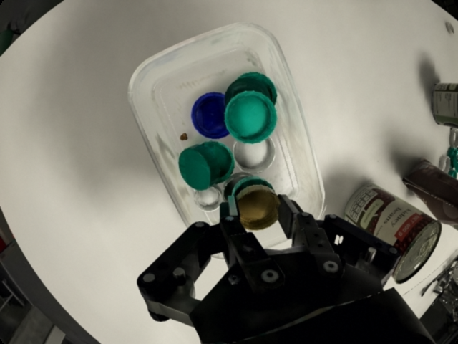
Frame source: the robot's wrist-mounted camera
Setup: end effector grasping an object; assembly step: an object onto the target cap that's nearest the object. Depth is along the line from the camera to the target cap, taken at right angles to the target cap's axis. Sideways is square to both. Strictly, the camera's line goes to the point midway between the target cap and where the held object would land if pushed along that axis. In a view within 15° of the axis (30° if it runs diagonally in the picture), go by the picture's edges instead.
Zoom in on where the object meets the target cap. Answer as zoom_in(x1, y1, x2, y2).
zoom_in(220, 170, 320, 270)
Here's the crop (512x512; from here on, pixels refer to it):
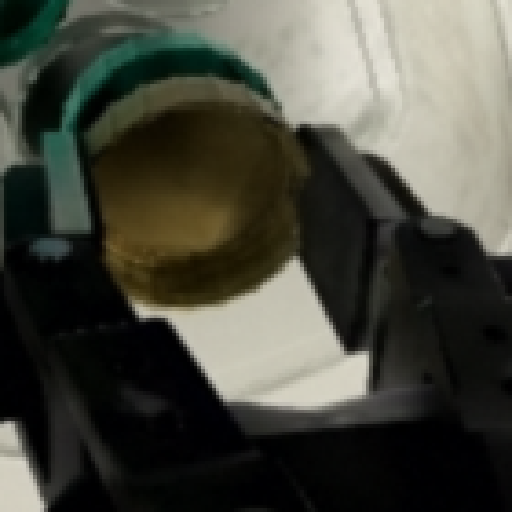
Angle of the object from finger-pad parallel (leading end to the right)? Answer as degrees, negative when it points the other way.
0
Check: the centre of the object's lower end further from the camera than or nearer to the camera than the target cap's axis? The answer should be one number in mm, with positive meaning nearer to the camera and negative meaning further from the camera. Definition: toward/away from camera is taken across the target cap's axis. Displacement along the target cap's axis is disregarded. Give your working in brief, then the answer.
Leading end at [185, 177], target cap at [176, 156]
Gap along the axis ≈ 8.3 mm
Pushed straight on, it lands at [176, 156]
Its miss has a component of 0.7 px further from the camera
Scale that way ≈ 5.0 px/mm
Offset = 0.7 / 5.0 = 0.1 mm
Final answer: -0.1
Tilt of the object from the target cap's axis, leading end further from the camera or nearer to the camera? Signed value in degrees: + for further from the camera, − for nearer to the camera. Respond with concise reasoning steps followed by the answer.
If it were straight, the object would be seen about 29° from end-on
It's seen about 33° from end-on
Its tail end leans 33 - 29 = 4° further from the camera, so its leading end points nearer to the camera
Final answer: -4
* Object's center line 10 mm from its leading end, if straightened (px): [196, 205]
